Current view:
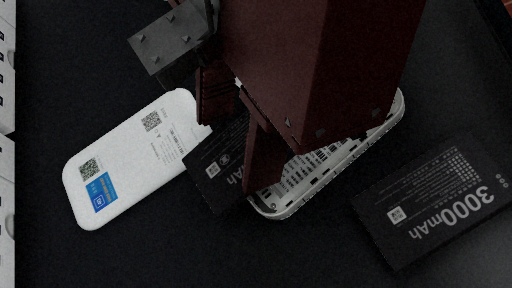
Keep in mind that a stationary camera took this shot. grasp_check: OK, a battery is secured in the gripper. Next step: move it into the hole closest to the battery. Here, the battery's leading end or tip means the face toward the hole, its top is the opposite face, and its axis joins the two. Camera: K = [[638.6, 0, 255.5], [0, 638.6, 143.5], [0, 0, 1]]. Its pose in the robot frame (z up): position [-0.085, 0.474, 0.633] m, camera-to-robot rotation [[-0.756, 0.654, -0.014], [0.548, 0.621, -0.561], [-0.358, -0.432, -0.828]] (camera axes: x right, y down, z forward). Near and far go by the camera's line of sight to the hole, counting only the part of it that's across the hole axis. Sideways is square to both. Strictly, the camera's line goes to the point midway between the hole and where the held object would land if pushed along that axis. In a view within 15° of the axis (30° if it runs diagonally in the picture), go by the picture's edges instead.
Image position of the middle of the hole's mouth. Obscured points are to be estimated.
(306, 127)
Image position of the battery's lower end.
(250, 149)
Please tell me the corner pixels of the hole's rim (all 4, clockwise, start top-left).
(233, 144), (330, 61), (384, 109), (280, 199)
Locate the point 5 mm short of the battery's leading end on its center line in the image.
(246, 146)
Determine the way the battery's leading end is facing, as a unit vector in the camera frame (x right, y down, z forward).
[0.46, 0.36, 0.81]
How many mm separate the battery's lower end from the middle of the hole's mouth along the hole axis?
6 mm
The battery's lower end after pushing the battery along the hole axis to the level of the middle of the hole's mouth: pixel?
(253, 153)
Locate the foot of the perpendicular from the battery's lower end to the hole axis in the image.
(303, 123)
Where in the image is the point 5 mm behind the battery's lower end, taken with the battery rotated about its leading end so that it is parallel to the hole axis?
(247, 145)
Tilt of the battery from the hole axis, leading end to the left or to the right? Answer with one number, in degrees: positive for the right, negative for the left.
7
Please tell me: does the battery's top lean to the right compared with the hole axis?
no
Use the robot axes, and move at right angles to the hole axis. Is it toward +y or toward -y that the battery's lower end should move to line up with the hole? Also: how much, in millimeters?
11 mm +y
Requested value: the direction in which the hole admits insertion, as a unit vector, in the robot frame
[0.00, 0.00, -1.00]
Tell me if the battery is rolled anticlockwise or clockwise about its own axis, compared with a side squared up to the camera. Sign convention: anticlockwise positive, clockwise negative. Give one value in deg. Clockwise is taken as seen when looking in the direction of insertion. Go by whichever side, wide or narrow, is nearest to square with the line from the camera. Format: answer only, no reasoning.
-15
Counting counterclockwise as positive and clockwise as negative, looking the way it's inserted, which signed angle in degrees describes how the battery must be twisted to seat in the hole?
5°
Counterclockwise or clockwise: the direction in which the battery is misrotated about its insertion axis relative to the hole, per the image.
clockwise
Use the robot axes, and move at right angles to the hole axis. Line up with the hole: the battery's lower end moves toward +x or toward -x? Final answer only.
-x
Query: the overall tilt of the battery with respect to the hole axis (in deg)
7
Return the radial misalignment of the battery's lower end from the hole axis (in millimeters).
35
